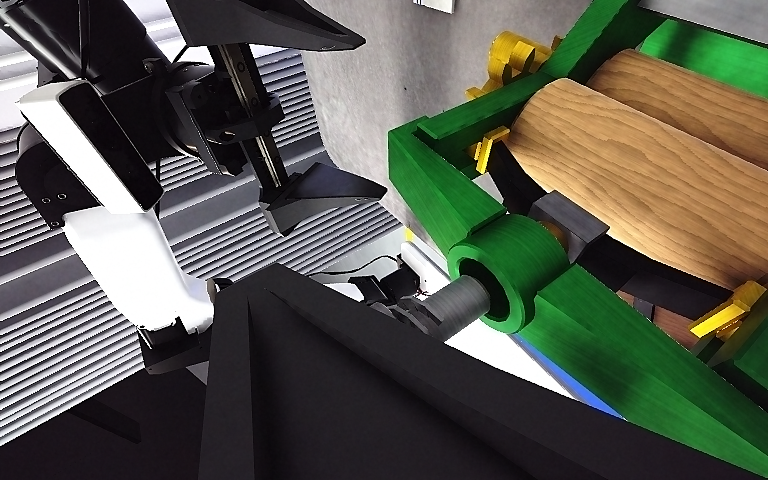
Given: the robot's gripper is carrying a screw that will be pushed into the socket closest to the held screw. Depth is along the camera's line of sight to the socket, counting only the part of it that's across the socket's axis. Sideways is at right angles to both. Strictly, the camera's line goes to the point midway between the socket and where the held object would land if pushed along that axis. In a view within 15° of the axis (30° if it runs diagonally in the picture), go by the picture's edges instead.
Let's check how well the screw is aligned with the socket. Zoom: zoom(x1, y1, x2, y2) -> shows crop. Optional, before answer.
zoom(370, 190, 540, 360)
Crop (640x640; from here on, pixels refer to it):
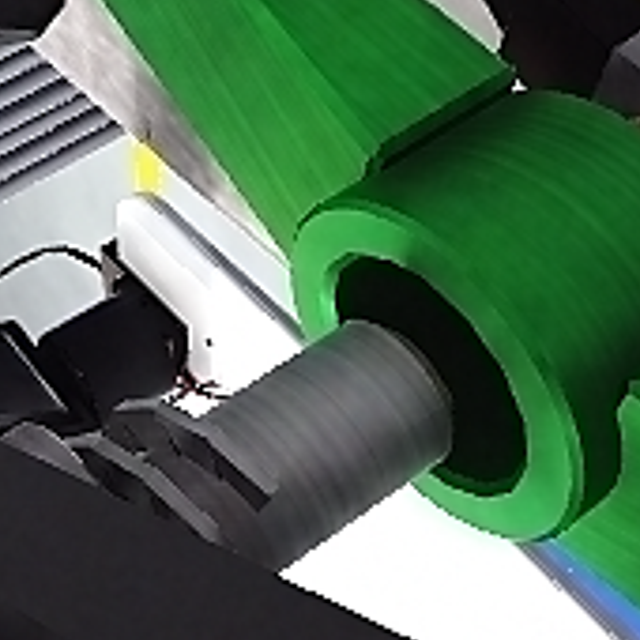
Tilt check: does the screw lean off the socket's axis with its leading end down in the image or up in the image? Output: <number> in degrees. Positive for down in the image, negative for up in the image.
1
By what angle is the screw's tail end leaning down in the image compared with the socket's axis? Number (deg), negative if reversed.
-1
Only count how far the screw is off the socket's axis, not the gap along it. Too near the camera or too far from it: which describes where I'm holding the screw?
Too near the camera.
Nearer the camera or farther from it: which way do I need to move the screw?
Farther from it.
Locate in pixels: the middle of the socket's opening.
[416, 374]
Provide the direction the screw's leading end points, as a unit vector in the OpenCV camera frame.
[0.83, -0.45, 0.32]
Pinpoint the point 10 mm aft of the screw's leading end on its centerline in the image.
[302, 449]
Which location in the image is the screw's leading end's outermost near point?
[439, 357]
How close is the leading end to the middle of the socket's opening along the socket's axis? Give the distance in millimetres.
2 mm
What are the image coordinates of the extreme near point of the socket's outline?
[474, 334]
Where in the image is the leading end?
[407, 380]
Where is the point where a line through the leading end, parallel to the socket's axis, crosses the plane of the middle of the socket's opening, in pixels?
[431, 363]
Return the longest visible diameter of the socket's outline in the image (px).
272
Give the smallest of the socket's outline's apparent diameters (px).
127
